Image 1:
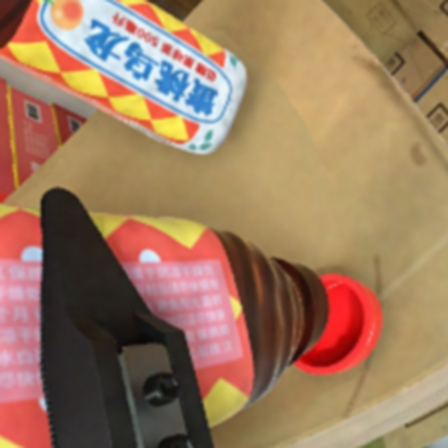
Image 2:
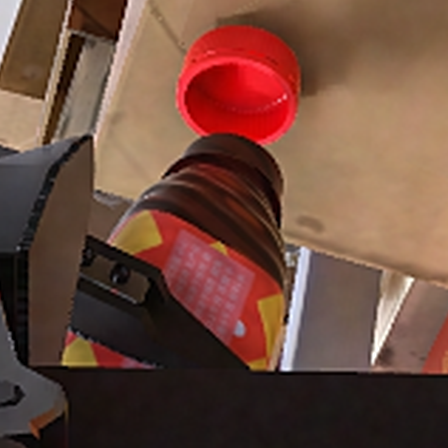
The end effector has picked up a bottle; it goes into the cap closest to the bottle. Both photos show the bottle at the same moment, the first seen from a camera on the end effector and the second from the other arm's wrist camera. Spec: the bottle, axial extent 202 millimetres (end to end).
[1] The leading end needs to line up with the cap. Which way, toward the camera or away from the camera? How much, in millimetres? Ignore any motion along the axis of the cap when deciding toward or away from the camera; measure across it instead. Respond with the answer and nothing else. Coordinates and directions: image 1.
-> toward, 0.7 mm
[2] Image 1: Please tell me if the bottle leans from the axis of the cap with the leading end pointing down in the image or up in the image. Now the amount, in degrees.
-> up, 12°
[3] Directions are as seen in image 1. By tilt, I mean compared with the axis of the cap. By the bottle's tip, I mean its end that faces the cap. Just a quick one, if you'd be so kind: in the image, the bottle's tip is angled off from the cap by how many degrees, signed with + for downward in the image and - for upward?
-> -12°
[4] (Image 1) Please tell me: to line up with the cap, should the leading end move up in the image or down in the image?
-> down
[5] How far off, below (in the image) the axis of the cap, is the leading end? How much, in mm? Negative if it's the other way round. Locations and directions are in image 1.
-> -2.8
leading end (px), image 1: [287, 310]
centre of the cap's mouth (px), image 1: [324, 324]
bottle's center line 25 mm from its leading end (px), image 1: [245, 319]
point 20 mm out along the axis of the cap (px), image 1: [301, 320]
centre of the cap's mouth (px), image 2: [236, 103]
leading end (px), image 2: [231, 179]
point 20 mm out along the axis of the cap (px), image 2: [228, 147]
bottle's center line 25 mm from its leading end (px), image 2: [211, 226]
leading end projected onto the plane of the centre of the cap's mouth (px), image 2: [243, 108]
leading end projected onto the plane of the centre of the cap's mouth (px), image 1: [324, 316]
